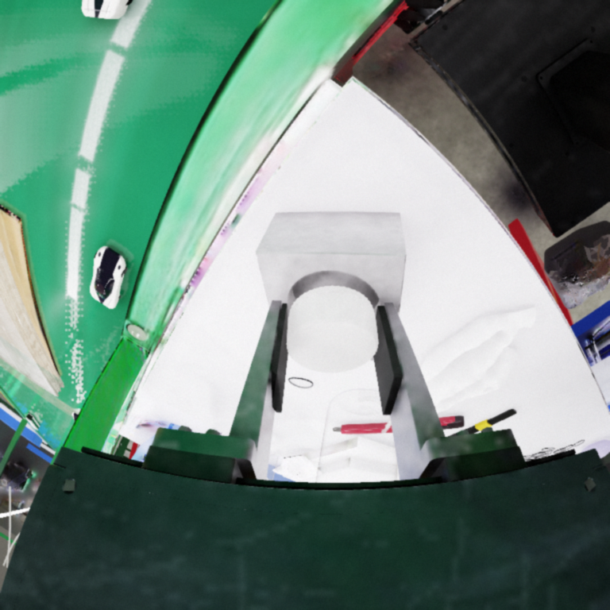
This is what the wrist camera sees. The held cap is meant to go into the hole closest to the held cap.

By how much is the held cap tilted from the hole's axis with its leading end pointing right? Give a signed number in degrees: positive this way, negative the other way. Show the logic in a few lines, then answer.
Leading end at [331, 316]
10 mm back along its center line: [332, 334]
If it were straight, that would be at [329, 333]
The difference has a component of 3.2 px right
At about 2.33 px/mm, that's 3.2 / 2.33 = 1.4 mm
Its tail end leans asin(1.4 / 10) = 8° that way, so its leading end points left
Answer: -8
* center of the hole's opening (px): [333, 307]
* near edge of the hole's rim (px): [339, 271]
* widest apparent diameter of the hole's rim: 94 px
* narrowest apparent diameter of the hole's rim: 67 px
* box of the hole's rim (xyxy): [287, 270, 380, 338]
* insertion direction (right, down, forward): [0.17, -0.69, 0.70]
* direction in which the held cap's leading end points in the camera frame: [0.03, -0.72, 0.69]
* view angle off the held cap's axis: 48°
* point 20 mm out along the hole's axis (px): [328, 341]
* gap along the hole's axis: 3.4 mm
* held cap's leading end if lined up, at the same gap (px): [332, 313]
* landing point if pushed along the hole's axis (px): [332, 311]
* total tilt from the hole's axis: 8°
